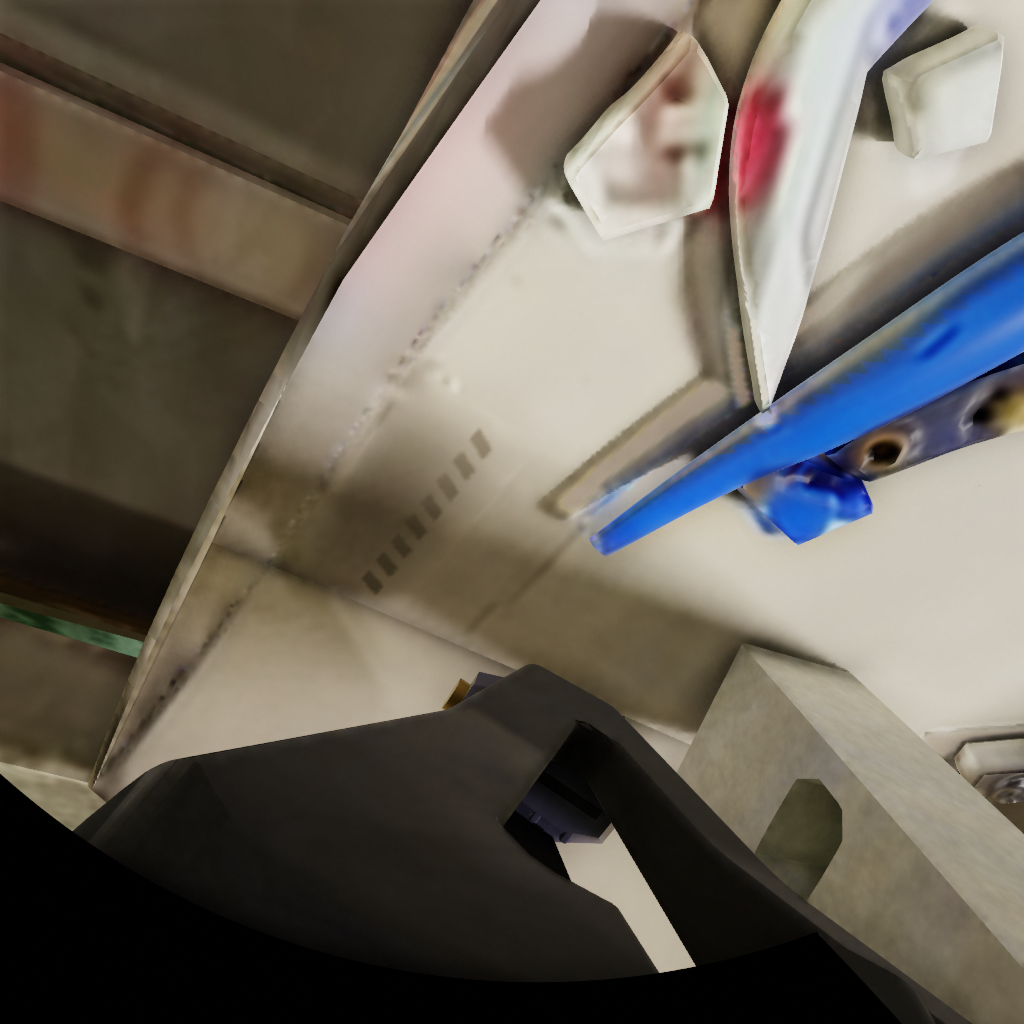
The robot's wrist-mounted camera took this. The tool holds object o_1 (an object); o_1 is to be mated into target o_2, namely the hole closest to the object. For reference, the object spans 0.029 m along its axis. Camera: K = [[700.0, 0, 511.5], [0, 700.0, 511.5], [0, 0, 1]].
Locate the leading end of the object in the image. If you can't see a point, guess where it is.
(622, 809)
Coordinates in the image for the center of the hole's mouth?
(795, 846)
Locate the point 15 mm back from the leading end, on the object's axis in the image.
(532, 748)
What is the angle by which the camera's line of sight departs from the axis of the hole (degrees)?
50.7
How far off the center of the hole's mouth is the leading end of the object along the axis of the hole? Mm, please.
24.5 mm
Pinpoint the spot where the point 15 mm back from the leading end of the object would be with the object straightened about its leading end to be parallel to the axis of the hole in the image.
(522, 788)
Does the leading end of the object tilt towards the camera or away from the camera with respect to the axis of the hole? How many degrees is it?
6.5° towards
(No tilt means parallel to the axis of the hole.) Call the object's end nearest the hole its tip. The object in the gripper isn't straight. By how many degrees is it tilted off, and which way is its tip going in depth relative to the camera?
6.5°, tip toward the camera
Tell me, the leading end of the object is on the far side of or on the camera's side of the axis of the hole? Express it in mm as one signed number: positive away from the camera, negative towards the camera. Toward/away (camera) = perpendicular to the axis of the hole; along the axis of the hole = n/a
5.1
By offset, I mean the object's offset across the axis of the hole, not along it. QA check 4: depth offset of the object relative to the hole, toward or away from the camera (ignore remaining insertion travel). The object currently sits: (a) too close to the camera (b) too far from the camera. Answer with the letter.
b
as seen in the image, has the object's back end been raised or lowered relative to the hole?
it's been raised.
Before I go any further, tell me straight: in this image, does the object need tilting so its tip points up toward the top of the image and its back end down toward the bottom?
Yes
